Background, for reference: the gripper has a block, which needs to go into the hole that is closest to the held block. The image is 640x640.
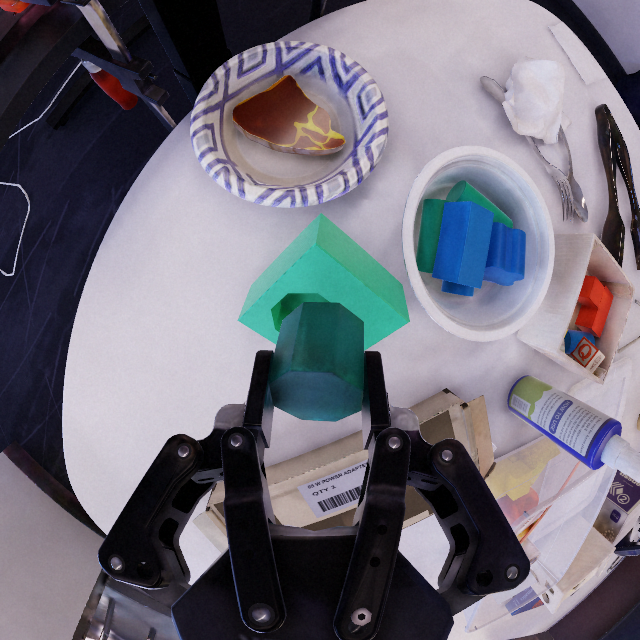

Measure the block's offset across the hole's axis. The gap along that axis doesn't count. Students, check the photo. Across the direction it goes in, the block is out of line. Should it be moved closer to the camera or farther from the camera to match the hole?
Farther

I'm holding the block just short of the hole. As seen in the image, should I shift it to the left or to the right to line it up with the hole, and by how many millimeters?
To the left, 10.2 mm

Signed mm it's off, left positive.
-10.2 mm

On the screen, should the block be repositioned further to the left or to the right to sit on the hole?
It should be repositioned further to the left.
